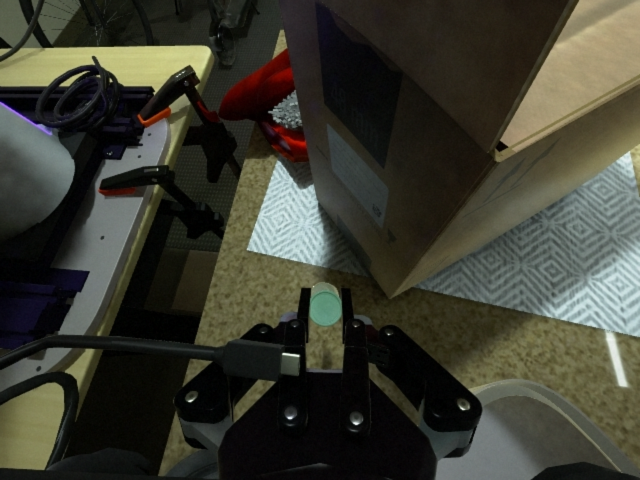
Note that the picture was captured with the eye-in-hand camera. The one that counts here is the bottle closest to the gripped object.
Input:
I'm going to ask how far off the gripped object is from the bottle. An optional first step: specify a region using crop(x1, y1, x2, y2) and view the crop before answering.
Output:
crop(270, 270, 380, 380)
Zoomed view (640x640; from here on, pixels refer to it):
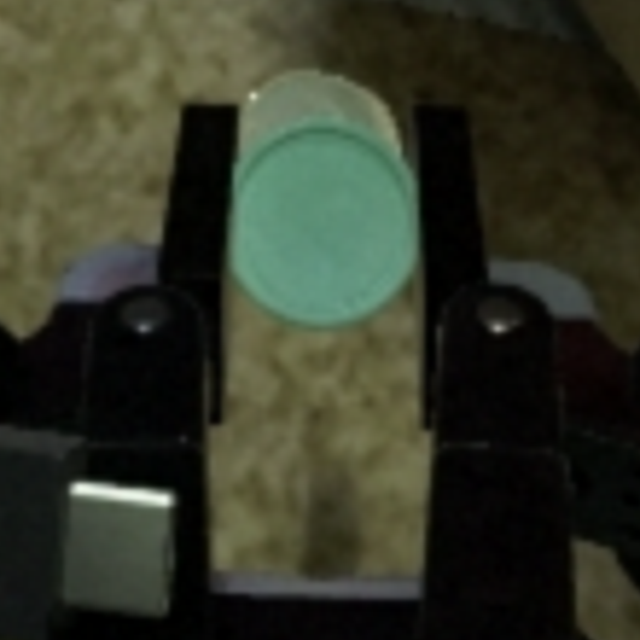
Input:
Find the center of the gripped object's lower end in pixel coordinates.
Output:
(320,234)
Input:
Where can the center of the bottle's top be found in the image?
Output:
(292,152)
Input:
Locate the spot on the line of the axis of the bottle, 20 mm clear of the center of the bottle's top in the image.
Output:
(280,127)
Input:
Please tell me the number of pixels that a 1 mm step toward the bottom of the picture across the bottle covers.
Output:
6.8
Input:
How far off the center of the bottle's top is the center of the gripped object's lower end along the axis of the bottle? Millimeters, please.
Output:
Unclear from nearly end-on: roughly 1 to 25 mm. A look from the side would help.
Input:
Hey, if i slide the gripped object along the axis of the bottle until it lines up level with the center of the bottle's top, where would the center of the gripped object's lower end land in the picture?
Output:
(328,249)
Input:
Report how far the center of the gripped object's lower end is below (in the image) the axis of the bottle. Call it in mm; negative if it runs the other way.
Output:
14.0
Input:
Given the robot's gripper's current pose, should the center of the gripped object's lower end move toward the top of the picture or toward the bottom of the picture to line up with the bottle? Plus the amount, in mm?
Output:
up, 14.0 mm
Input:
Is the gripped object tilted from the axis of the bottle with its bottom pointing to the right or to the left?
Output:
left
